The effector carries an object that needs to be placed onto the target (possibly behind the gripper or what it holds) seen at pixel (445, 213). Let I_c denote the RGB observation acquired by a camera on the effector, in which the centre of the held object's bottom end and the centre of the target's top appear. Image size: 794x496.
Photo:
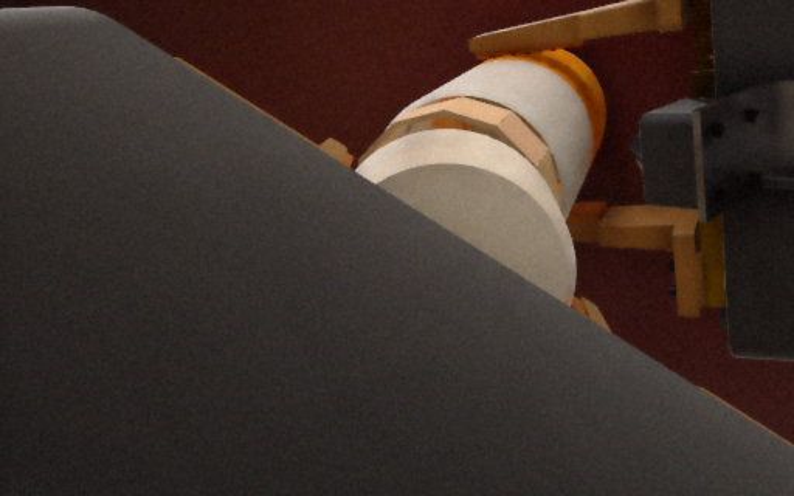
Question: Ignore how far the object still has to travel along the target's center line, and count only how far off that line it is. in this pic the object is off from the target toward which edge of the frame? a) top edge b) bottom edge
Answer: b
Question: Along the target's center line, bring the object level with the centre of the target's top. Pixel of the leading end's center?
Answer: (457, 229)
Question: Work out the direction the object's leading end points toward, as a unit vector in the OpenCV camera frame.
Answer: [0.06, -0.33, 0.94]
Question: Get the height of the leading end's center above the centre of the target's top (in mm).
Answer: 10.8
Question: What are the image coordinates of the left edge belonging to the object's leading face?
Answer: (329, 241)
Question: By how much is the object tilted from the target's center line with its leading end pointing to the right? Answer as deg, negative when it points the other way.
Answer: -15
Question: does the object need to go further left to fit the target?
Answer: yes
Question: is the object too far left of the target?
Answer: no
